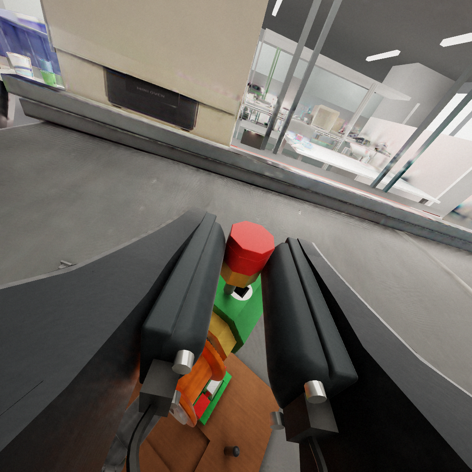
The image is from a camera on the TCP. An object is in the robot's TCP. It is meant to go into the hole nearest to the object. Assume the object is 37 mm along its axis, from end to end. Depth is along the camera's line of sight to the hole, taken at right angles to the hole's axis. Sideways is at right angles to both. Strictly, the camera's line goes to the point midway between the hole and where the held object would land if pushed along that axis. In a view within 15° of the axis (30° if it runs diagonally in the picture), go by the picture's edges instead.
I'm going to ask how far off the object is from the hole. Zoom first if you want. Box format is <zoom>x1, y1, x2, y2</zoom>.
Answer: <zoom>160, 230, 260, 330</zoom>
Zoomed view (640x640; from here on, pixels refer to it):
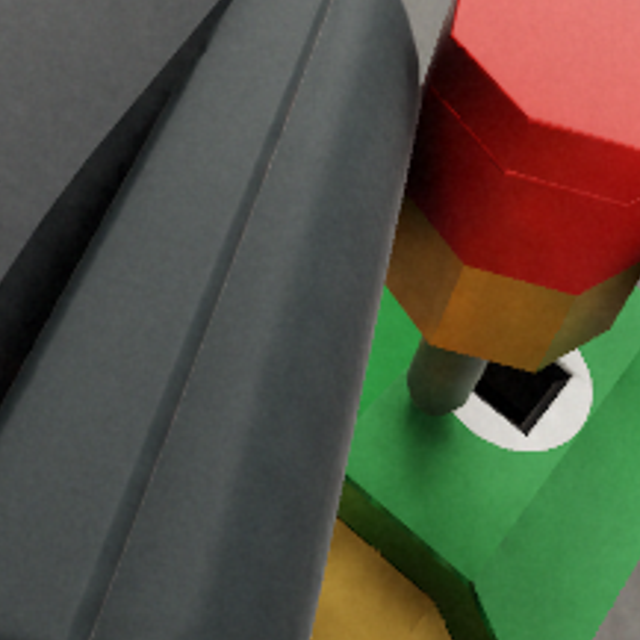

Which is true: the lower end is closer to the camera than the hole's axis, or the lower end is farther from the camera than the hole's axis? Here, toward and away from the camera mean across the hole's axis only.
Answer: closer

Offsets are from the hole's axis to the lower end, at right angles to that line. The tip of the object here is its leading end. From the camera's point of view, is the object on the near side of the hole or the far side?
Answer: The near side.

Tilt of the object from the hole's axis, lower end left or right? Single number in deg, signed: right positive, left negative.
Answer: +1
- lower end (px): (432, 396)
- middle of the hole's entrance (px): (514, 374)
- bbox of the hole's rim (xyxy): [458, 323, 569, 429]
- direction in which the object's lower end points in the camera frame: [-0.27, 0.73, 0.63]
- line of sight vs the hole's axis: 38 deg

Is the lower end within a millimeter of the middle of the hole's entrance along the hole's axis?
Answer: yes
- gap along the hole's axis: 1 mm
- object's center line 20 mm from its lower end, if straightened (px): (515, 229)
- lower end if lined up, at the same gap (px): (517, 370)
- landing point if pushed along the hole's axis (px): (430, 401)
